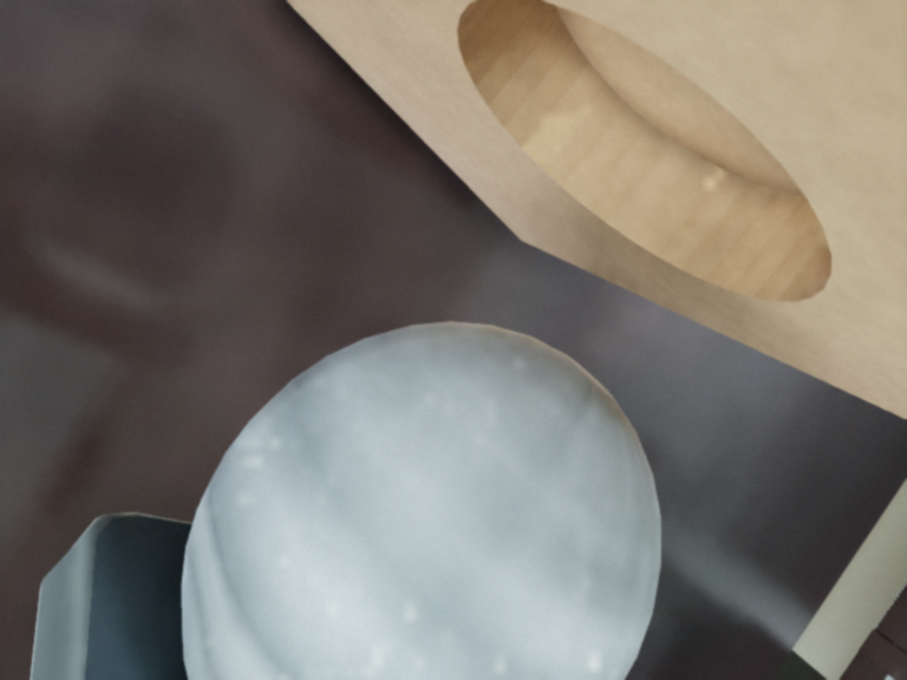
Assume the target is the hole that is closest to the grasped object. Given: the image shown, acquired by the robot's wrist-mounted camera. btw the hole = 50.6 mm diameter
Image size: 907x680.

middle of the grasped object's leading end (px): x=589, y=376
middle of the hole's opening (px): x=626, y=166
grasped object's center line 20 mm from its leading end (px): x=478, y=495
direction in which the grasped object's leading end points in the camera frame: [0.65, -0.74, -0.18]
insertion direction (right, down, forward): [0.62, -0.78, 0.00]
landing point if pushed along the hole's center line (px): x=704, y=231
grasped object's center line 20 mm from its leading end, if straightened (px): x=483, y=509

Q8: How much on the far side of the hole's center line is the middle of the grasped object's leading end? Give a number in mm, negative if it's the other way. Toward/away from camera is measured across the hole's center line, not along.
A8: +2.1

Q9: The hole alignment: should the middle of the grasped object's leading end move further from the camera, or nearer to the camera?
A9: nearer

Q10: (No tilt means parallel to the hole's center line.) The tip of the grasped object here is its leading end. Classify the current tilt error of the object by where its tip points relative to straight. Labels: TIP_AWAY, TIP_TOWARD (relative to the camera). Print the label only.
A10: TIP_TOWARD

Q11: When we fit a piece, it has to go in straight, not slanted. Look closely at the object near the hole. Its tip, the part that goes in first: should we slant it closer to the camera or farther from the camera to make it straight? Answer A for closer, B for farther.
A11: B

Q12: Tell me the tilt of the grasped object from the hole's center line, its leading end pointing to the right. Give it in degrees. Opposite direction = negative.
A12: +4

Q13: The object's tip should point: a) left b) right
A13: a
